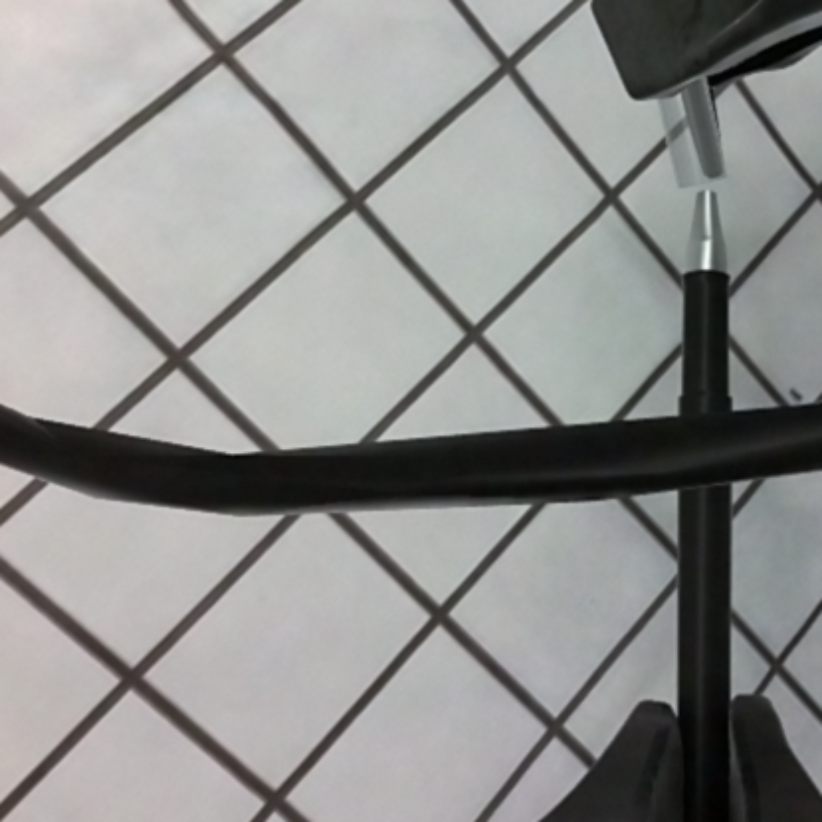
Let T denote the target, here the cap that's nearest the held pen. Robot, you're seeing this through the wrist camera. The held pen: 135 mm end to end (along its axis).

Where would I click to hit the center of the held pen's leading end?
x=706, y=192
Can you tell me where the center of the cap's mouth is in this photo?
x=703, y=183
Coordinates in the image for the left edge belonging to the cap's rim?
x=679, y=189
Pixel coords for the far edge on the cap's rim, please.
x=703, y=183
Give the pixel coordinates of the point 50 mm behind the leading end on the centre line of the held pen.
x=705, y=476
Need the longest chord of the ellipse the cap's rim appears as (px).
48 px
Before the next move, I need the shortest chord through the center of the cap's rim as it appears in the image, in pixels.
0 px
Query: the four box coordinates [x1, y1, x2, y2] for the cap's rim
[679, 177, 726, 188]
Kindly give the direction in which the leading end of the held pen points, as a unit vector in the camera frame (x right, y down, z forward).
[0.02, -0.97, 0.25]
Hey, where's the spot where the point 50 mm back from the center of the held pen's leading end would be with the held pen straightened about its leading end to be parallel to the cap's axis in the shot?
x=768, y=461
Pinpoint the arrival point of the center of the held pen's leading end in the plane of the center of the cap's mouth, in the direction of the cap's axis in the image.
x=704, y=183
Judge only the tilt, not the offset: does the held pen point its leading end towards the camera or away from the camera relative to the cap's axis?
Away
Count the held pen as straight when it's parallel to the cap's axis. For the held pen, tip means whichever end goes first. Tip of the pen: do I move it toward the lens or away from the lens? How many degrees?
Toward the lens, 19.7°
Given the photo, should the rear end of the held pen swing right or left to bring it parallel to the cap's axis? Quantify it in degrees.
Right, 12.7°
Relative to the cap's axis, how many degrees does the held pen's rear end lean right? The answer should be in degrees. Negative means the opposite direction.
-12.7
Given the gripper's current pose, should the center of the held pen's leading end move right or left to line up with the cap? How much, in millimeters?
Left, 0.2 mm
